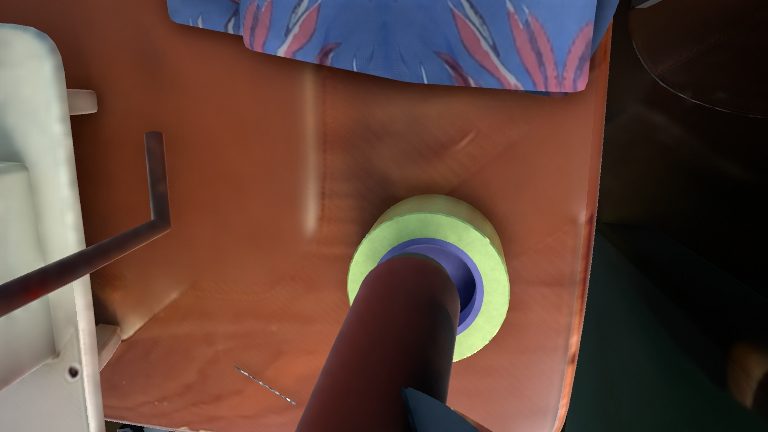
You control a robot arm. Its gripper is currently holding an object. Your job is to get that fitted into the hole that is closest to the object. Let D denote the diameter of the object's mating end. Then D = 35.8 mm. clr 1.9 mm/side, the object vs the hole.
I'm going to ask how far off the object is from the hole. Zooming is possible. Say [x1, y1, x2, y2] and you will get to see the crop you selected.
[310, 92, 650, 432]
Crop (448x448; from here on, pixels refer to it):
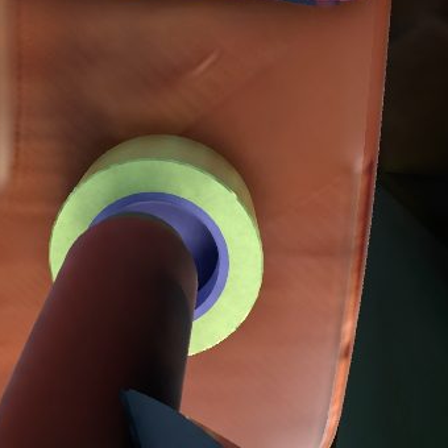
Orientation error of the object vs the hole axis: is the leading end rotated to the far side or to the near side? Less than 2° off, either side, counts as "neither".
neither
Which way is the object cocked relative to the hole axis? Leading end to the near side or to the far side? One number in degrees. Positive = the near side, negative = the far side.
-1
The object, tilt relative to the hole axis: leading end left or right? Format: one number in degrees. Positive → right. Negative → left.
0
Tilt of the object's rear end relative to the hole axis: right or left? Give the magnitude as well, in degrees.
0°
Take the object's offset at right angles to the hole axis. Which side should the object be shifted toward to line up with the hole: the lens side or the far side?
the far side
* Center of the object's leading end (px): [134, 264]
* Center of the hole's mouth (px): [153, 262]
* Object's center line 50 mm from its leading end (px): [107, 350]
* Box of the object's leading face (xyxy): [79, 211, 190, 316]
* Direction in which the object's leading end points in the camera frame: [0.17, -0.21, 0.96]
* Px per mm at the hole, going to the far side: 3.1
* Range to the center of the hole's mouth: 20.0 cm
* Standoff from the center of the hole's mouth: 12 mm
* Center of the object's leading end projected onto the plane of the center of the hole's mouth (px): [138, 249]
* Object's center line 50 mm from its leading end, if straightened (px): [107, 355]
